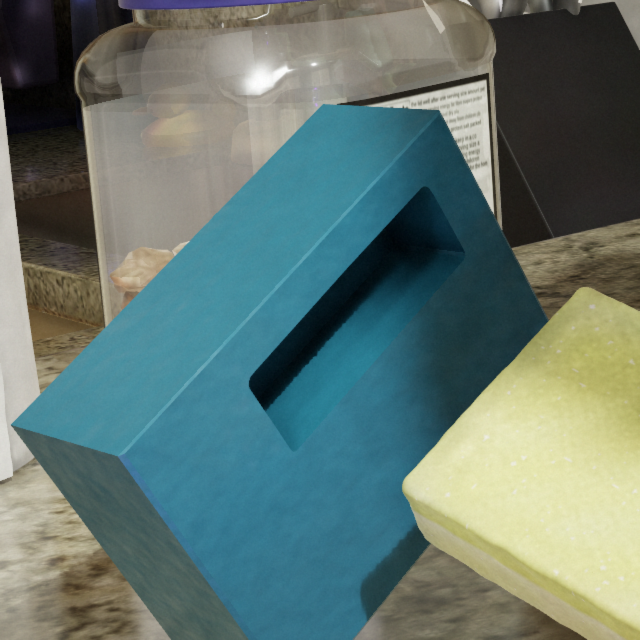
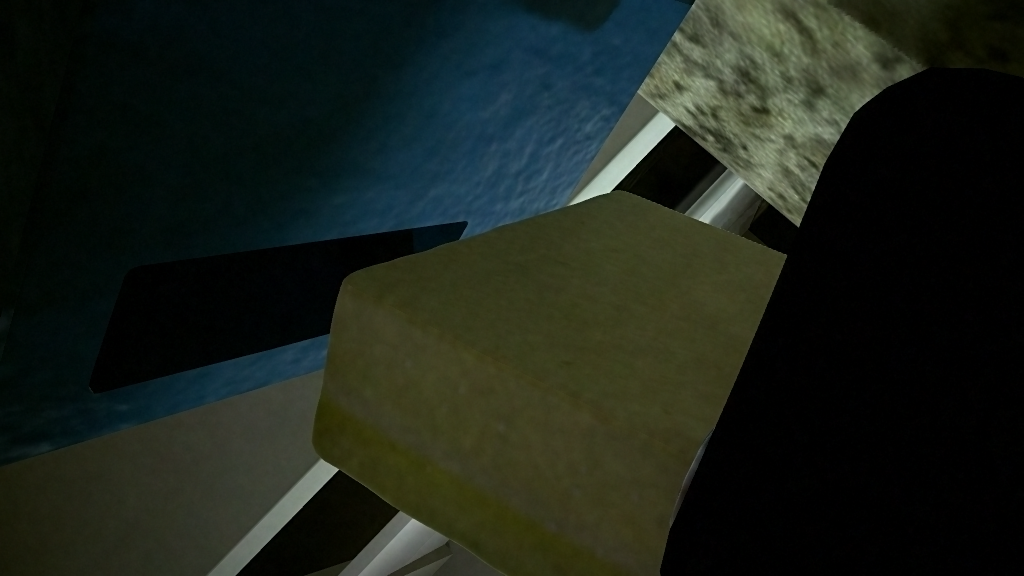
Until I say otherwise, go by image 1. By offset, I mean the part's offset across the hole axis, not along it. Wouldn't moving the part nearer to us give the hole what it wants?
Yes

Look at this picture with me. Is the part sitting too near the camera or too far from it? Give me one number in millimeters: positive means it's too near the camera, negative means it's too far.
-21.8 mm

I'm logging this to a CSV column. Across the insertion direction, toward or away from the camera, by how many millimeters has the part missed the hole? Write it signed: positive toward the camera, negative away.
-21.8

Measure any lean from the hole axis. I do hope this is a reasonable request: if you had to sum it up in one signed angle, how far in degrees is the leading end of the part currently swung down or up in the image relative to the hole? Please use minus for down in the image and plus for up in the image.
+14°

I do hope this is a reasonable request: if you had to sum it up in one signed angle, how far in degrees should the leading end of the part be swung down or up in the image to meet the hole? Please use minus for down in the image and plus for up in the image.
-14°

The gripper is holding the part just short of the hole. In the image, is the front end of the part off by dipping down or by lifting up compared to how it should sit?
up

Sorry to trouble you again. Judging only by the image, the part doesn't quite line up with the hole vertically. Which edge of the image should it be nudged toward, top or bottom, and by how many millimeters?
Top, 14.7 mm

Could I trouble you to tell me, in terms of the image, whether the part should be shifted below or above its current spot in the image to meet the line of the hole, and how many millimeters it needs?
Above, 14.7 mm

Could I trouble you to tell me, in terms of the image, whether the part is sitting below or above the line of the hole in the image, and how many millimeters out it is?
Below, 14.7 mm

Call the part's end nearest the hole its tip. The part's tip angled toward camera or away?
toward

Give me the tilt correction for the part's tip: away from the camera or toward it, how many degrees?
Away from the camera, 10°

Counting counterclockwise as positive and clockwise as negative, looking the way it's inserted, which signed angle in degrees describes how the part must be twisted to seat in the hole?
-2°

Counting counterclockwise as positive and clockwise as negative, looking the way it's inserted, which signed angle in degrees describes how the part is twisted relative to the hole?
2°

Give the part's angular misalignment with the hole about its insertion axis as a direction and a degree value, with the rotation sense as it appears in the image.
anticlockwise 2 deg
